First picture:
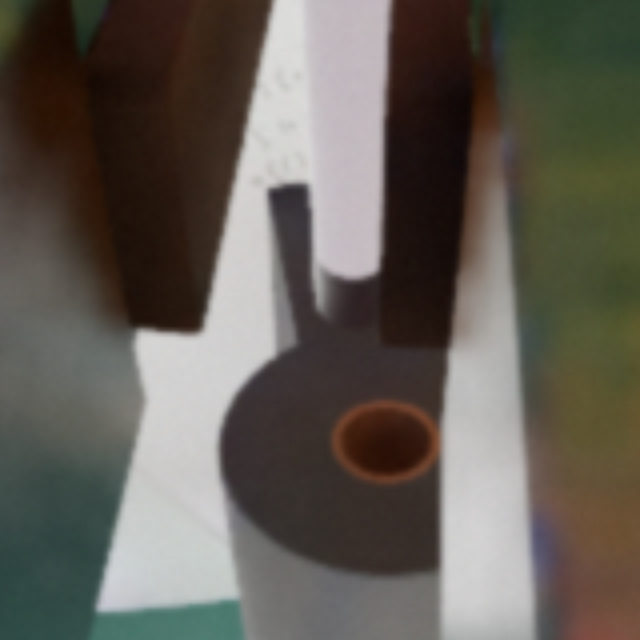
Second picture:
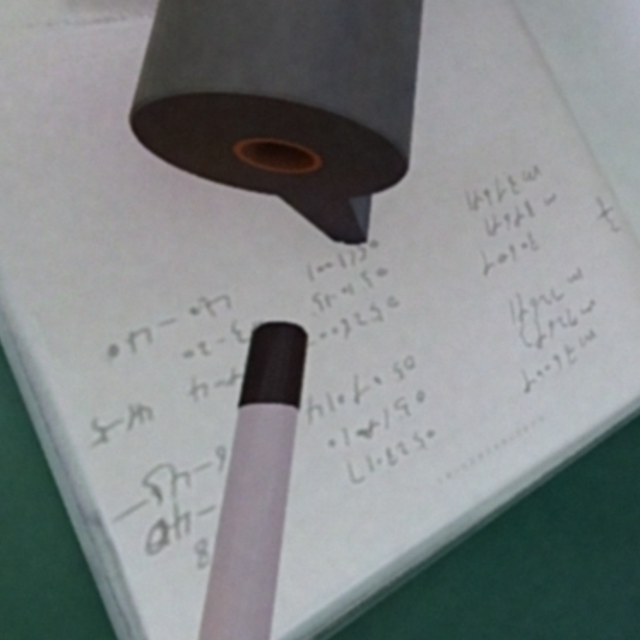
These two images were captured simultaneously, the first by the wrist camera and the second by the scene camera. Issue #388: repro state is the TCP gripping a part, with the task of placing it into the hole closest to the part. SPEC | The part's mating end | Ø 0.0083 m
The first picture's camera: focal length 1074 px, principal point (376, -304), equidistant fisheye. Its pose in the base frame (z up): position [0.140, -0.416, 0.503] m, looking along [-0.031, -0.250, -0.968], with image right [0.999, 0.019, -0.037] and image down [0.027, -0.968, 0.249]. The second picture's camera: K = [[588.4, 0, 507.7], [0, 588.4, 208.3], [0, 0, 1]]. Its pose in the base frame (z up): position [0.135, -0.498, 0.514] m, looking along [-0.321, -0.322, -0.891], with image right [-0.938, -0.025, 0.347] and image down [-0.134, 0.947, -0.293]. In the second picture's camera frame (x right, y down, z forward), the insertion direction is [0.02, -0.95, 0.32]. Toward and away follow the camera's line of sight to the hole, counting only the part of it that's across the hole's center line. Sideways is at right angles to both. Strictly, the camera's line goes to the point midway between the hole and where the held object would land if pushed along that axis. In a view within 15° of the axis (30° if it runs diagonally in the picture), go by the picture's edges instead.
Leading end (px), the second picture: (281, 328)
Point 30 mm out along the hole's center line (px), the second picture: (248, 341)
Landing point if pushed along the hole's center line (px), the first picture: (351, 442)
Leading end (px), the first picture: (353, 303)
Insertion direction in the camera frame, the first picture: [-0.02, 0.97, 0.25]
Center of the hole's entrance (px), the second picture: (278, 156)
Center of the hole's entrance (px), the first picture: (386, 440)
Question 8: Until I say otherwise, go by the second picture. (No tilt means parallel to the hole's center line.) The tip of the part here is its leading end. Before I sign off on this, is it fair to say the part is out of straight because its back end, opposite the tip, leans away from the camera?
No
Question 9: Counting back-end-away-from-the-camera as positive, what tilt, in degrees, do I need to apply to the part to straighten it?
13 degrees
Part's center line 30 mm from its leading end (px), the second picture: (247, 557)
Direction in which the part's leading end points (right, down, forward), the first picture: [-0.01, 0.89, 0.46]
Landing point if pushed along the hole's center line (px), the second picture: (306, 159)
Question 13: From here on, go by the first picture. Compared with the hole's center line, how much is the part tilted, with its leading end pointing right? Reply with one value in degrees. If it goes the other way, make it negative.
0
